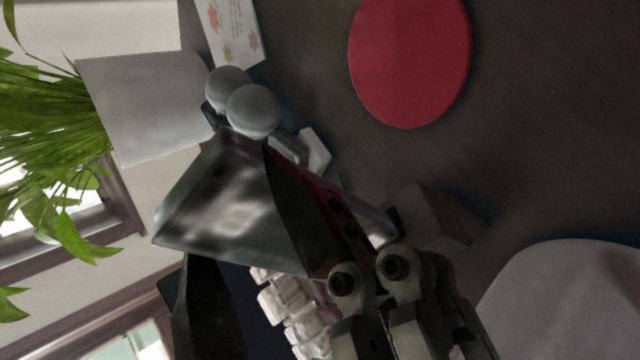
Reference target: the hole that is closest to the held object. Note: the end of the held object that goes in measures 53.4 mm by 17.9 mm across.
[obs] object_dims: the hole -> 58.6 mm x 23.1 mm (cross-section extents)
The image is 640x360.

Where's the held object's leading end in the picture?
(362, 249)
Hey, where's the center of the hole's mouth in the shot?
(365, 244)
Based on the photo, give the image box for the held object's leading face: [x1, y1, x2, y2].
[328, 213, 401, 284]
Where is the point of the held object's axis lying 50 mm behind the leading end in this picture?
(304, 228)
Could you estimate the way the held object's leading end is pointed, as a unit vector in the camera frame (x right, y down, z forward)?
[0.68, 0.36, 0.64]
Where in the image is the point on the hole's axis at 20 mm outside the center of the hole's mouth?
(342, 236)
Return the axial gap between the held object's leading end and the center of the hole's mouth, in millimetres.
3.5 mm
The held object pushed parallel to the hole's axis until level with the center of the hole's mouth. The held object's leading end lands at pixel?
(366, 250)
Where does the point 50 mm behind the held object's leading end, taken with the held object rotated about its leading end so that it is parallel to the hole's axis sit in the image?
(297, 229)
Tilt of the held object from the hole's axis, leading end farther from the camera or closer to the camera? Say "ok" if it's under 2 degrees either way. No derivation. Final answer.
Farther
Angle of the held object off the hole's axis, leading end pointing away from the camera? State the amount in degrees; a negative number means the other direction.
6
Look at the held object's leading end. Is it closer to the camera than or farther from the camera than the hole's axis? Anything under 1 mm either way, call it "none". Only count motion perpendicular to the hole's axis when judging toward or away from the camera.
Closer
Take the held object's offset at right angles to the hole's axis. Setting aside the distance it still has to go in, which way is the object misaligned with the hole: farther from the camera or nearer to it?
Nearer
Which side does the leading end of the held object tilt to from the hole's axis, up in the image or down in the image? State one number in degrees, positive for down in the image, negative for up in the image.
1
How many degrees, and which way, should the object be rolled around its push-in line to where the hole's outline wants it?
7° clockwise.
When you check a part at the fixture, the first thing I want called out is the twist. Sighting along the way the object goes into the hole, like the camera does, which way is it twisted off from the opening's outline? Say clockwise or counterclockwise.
counterclockwise
